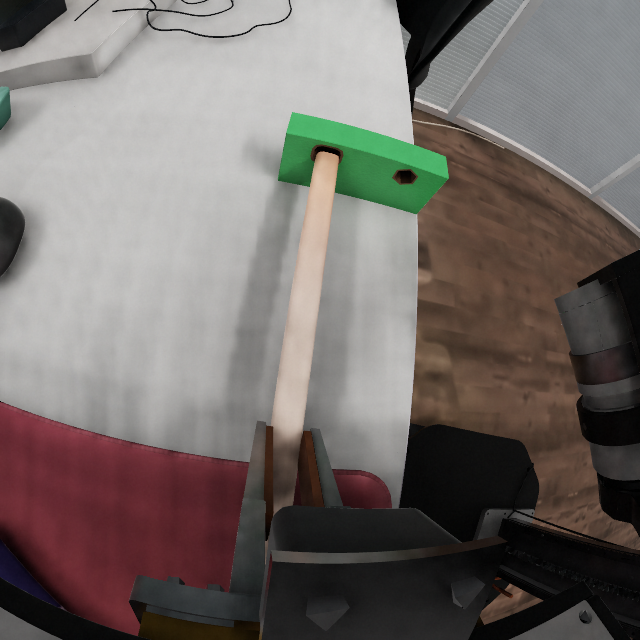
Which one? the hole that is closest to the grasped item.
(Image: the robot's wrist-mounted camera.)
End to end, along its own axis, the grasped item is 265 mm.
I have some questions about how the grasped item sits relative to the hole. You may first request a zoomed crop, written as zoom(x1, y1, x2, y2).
zoom(290, 110, 390, 210)
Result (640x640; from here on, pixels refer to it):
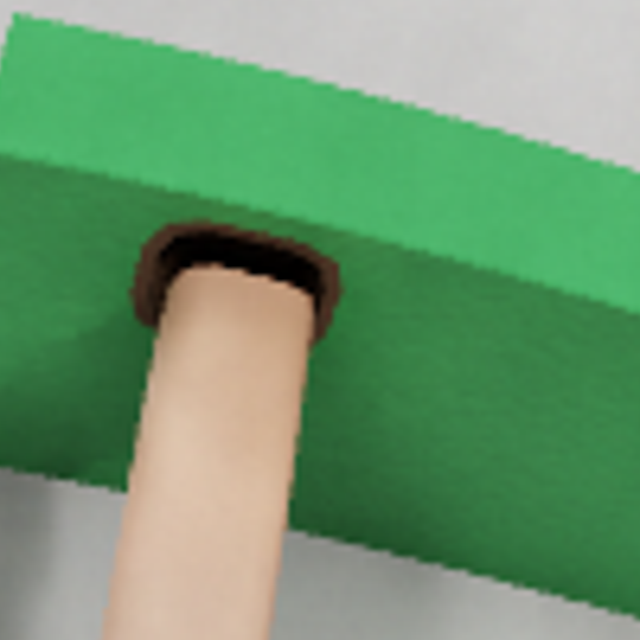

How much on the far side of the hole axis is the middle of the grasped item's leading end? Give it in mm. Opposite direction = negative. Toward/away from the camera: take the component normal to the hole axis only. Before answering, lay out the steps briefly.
Leading end at (237, 316), hole at (235, 291)
Gap along the axis ≈ 0.5 mm
Pushed straight in, it lands at (237, 313)
Its miss has a component of 20.9 px to the far side
Scale that way ≈ 7.41 px/mm
Offset = 20.9 / 7.41 = 2.8 mm
Answer: 2.8

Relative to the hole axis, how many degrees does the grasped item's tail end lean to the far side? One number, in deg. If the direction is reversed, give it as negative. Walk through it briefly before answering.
If it were straight, the grasped item would be seen about 46° from end-on
It's seen about 45° from end-on
Its tail end leans 46 - 45 = 1° to the near side, so its leading end points to the far side
Answer: -1
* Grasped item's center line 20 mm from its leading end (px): (210, 475)
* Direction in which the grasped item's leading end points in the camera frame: [0.12, -0.95, 0.29]
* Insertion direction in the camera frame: [0.11, -0.96, 0.27]
